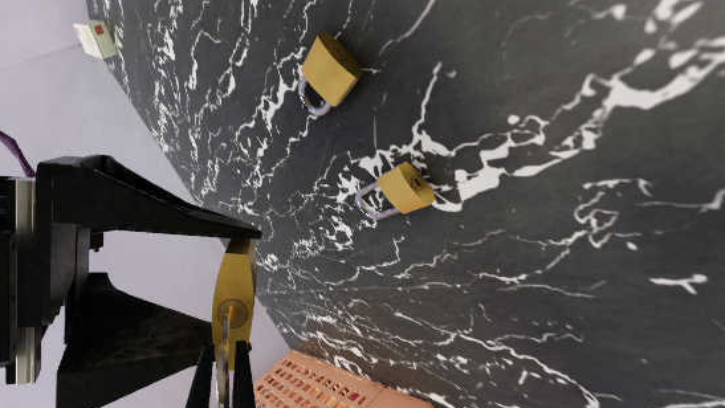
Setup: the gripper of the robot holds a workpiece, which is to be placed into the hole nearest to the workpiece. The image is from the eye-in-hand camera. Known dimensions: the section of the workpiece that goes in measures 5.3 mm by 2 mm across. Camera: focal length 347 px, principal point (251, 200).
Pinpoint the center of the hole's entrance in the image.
(232, 313)
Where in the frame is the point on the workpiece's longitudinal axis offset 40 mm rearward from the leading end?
(222, 403)
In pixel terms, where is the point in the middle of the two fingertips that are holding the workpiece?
(225, 360)
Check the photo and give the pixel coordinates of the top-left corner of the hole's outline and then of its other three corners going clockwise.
(229, 305), (235, 306), (234, 321), (228, 321)
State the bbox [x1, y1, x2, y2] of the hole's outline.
[228, 305, 235, 321]
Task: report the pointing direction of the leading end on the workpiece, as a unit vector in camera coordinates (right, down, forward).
[-0.04, -0.24, 0.97]
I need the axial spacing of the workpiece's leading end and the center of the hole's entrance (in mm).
3 mm
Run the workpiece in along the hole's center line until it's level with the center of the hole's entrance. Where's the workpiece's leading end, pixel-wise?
(227, 312)
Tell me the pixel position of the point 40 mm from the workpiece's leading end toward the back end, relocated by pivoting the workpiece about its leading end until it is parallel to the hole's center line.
(208, 388)
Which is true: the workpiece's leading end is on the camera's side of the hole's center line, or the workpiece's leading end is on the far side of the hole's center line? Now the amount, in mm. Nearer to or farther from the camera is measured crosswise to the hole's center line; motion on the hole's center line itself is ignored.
0 mm
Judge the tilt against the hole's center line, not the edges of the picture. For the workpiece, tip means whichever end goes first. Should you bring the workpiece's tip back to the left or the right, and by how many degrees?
The right, 6°
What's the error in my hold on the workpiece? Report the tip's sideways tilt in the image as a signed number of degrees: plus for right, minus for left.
-6°
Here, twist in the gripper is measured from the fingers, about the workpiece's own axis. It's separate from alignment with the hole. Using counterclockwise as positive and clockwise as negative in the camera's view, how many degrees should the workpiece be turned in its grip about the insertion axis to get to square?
-11°
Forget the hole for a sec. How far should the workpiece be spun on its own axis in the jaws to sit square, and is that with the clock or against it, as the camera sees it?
11 degrees with the clock
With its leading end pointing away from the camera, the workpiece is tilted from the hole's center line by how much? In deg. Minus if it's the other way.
-5
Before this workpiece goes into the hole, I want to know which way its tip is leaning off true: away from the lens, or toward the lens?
Toward the lens
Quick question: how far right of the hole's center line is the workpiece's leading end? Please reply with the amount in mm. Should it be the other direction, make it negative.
-2
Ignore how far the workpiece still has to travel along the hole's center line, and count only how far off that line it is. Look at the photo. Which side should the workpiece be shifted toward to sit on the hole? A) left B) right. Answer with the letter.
B
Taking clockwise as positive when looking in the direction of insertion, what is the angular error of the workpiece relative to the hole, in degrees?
-9°
